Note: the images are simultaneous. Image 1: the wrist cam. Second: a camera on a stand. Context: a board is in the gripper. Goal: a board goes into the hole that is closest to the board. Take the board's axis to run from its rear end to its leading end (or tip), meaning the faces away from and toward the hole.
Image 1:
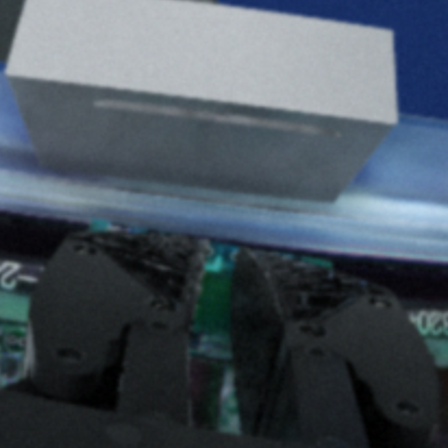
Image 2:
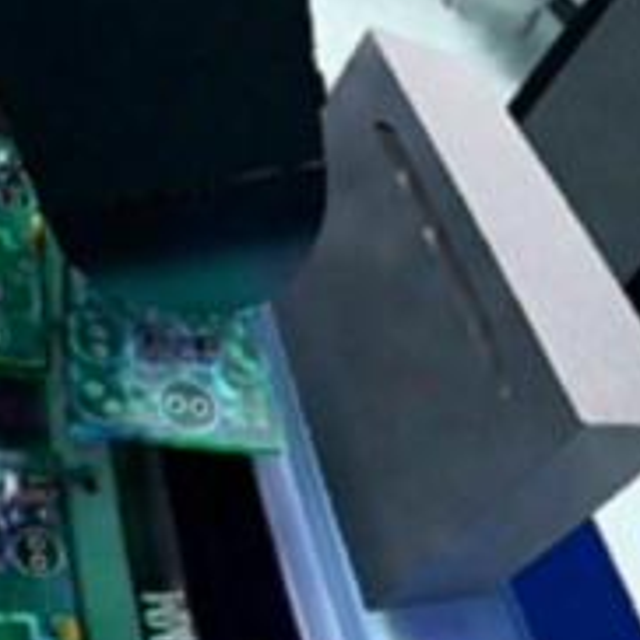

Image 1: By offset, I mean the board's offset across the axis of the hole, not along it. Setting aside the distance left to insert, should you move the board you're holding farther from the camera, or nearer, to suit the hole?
Nearer
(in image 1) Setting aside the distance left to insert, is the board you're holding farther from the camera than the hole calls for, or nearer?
Farther
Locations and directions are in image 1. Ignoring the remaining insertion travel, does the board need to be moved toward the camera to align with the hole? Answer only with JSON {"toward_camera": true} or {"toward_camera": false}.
{"toward_camera": true}
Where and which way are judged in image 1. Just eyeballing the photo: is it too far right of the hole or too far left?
It's too far right.
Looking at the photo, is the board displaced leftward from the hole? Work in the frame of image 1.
No
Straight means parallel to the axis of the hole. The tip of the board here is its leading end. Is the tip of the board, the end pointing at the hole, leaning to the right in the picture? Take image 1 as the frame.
Yes
